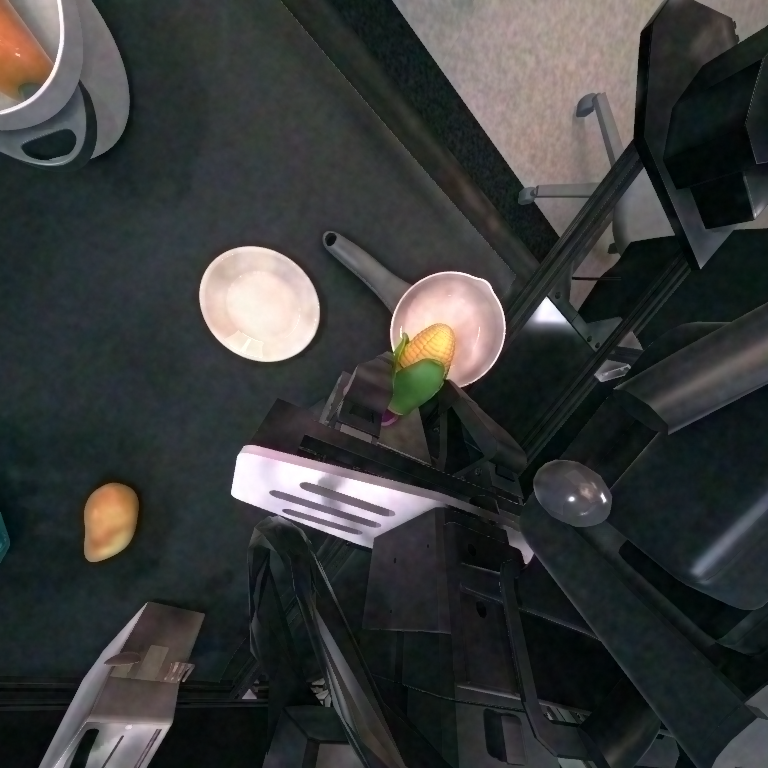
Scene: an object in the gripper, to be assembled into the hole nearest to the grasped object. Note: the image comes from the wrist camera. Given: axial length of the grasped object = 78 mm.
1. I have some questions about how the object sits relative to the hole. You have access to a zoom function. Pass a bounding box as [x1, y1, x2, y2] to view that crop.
[290, 250, 510, 470]
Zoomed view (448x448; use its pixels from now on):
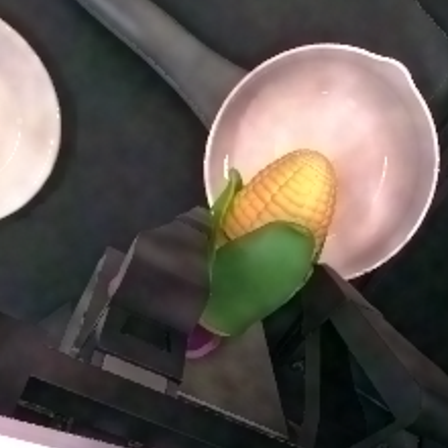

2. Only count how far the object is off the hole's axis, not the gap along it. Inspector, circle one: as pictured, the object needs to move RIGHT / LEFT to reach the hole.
Left

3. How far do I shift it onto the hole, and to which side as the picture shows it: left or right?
17.2 mm to the left
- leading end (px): [212, 317]
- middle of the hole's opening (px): [167, 311]
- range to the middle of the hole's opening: 20.8 cm
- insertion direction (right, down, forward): [-0.48, 0.78, 0.41]
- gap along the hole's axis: 9.0 mm
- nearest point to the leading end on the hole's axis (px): [177, 295]
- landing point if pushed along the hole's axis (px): [202, 333]
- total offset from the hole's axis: 17.3 mm
